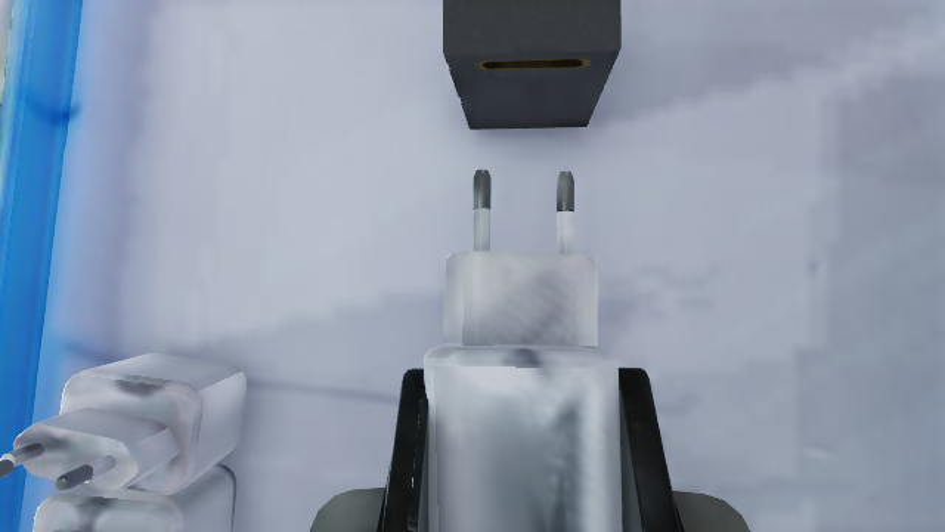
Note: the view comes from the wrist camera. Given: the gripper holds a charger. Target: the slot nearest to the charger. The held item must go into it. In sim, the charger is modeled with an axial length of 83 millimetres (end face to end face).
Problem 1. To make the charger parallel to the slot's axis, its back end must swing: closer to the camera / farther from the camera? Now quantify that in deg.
6 deg farther

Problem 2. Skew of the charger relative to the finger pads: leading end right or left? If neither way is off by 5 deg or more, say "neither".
neither

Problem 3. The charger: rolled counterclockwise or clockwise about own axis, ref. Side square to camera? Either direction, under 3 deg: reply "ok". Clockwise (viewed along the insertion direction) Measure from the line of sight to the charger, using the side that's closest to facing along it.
Clockwise

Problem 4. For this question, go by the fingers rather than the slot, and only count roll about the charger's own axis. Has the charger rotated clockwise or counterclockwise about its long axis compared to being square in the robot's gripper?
Clockwise

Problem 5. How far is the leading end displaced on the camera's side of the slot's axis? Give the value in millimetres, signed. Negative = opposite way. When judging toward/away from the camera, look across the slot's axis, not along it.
10

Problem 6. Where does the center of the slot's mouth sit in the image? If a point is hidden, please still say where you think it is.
(532, 64)

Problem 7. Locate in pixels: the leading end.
(523, 170)

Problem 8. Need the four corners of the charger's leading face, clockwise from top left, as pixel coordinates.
(474, 166), (574, 169), (571, 173), (473, 171)

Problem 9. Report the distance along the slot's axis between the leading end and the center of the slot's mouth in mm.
27 mm

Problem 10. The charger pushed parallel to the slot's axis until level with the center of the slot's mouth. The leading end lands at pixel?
(523, 49)

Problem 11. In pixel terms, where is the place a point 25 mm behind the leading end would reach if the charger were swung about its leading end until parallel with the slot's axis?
(524, 283)
